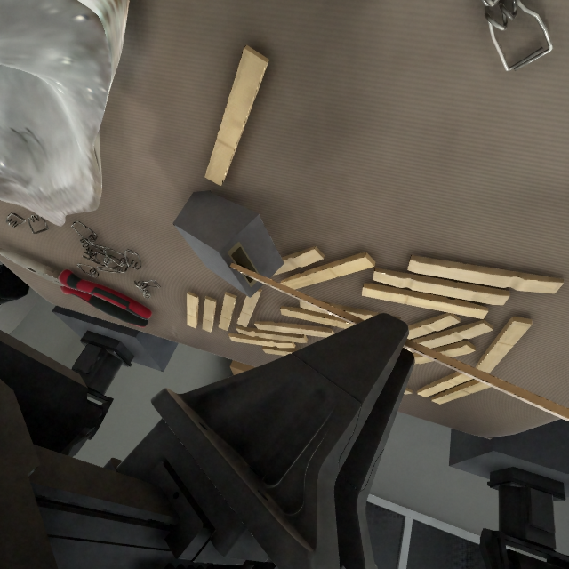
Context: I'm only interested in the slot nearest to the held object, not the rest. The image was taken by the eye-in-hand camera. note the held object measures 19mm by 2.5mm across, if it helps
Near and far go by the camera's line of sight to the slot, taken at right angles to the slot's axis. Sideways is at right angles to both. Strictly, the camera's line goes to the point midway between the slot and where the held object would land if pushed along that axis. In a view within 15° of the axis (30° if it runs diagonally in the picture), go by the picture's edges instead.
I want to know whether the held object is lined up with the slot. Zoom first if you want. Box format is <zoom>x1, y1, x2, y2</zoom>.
<zoom>200, 210, 390, 400</zoom>
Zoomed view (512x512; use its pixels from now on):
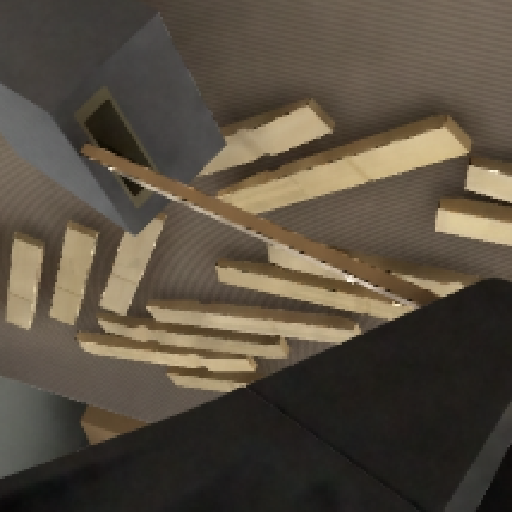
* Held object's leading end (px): (114, 164)
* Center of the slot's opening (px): (121, 150)
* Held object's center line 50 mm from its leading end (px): (323, 257)
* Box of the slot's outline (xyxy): [83, 98, 156, 198]
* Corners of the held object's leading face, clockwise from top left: (85, 141), (147, 174), (142, 186), (79, 153)
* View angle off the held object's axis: 46°
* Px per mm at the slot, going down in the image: 5.2
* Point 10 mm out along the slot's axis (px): (153, 169)
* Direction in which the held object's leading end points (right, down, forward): [-0.73, -0.31, 0.61]
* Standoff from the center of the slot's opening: 3.5 mm
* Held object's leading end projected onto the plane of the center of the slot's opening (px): (104, 157)
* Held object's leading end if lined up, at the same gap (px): (132, 156)

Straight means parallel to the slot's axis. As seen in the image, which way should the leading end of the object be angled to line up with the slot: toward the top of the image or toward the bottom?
top

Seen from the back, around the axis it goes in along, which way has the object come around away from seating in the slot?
Counterclockwise

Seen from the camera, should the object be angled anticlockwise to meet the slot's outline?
No

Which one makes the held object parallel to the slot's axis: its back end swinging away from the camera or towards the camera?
Towards

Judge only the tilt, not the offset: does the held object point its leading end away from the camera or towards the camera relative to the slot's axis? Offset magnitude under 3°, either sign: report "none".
none

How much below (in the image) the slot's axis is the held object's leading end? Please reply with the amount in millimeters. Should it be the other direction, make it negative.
+3.0

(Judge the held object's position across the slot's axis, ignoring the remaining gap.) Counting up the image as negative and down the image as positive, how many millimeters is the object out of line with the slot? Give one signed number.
+3.0 mm

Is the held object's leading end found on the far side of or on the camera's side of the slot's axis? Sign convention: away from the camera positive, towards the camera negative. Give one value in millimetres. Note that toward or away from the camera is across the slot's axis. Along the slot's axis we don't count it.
-2.9

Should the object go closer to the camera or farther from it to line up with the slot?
Farther
